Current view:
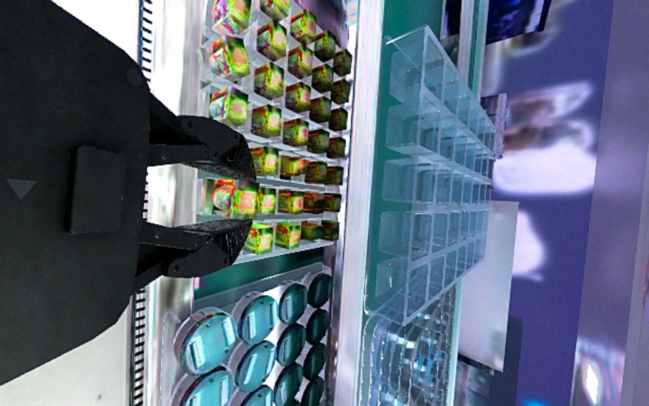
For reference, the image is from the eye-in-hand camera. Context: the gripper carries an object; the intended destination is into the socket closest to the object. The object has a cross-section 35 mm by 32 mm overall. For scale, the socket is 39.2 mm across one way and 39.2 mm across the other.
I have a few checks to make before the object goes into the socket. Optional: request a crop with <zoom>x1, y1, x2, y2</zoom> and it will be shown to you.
<zoom>140, 130, 260, 250</zoom>
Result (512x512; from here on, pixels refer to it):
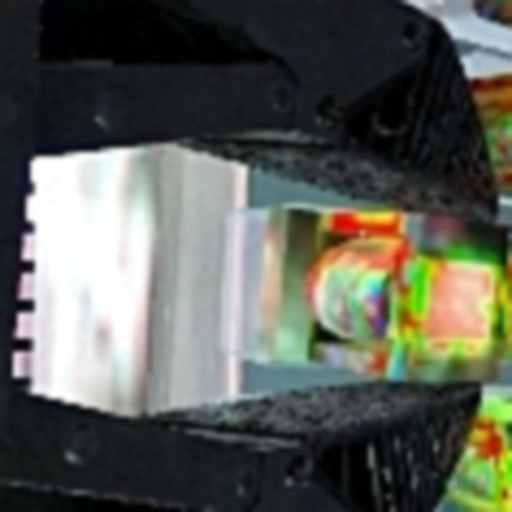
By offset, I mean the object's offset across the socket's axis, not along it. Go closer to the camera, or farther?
Farther.
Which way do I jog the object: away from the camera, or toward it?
away
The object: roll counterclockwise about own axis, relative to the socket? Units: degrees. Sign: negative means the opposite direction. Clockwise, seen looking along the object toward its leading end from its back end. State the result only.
-1
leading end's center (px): (332, 286)
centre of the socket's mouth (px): (355, 291)
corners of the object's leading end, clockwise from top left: (266, 221), (400, 237), (391, 344), (256, 340)
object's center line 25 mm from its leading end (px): (389, 292)
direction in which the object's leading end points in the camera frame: [-0.78, -0.07, 0.62]
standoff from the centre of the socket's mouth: 19 mm
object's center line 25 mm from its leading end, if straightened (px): (389, 292)
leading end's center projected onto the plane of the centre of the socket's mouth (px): (295, 282)
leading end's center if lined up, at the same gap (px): (393, 295)
